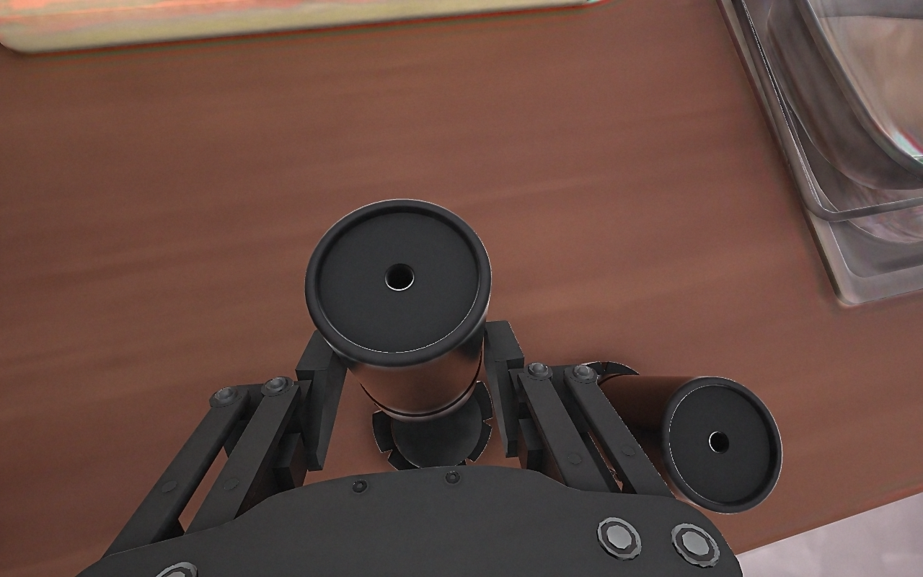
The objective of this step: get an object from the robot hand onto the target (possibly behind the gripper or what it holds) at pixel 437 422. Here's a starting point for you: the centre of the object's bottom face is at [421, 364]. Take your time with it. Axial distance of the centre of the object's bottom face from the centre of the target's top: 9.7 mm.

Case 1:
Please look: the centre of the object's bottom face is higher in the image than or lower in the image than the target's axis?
higher
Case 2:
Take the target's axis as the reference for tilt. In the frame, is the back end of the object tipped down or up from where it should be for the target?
up
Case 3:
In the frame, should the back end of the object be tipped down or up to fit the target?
down
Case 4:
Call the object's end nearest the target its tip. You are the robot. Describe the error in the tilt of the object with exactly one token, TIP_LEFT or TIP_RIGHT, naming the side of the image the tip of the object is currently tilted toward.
TIP_RIGHT
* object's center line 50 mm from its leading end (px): [409, 315]
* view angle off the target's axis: 6°
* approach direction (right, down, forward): [-0.11, 0.22, 0.97]
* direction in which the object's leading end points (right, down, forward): [-0.02, 0.43, 0.90]
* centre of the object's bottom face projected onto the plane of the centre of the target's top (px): [421, 365]
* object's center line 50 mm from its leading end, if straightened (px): [424, 357]
